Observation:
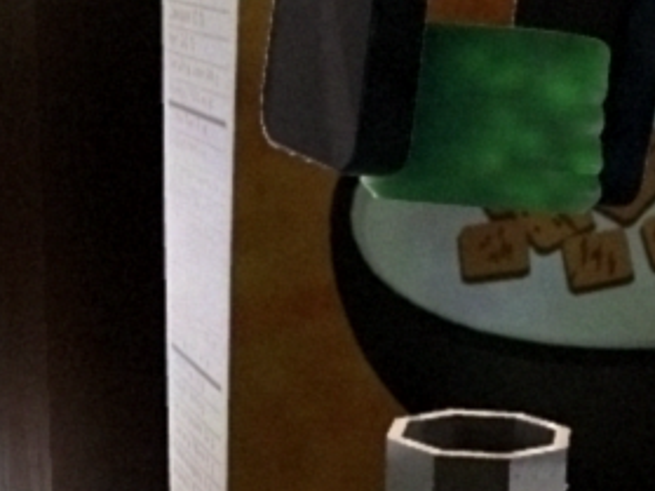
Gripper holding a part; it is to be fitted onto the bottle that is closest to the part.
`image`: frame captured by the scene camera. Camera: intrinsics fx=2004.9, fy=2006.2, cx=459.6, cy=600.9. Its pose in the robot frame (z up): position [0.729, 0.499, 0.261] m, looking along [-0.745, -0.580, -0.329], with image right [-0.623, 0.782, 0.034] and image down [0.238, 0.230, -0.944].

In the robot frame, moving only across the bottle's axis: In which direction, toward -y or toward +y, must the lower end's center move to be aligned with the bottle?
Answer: +y

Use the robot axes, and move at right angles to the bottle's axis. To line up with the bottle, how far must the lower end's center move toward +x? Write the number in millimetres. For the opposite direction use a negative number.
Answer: 6.3

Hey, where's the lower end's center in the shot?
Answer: (478, 206)

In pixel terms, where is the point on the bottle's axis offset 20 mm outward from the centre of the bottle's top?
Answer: (486, 247)

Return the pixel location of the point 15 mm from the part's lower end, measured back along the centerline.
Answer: (490, 63)

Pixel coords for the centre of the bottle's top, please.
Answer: (479, 433)

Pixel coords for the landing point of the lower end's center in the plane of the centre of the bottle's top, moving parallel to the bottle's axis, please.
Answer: (471, 413)

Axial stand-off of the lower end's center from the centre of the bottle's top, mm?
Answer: 23.0 mm

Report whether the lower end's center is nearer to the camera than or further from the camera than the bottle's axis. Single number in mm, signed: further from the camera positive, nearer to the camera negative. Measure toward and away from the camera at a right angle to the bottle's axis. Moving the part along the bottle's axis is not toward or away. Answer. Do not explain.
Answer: 8.8

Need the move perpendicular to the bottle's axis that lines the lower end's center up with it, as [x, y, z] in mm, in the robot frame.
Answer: [6.3, 6.2, 0.0]

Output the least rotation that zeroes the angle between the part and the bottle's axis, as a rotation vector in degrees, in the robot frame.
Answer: [-2, 7, 0]

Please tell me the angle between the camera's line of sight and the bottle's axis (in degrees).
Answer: 76 degrees

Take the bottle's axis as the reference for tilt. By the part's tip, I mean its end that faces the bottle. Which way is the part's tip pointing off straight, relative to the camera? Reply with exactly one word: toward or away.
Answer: toward

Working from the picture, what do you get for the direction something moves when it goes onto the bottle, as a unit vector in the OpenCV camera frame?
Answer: [-0.03, 0.94, 0.33]

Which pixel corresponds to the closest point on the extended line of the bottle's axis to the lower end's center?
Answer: (487, 218)
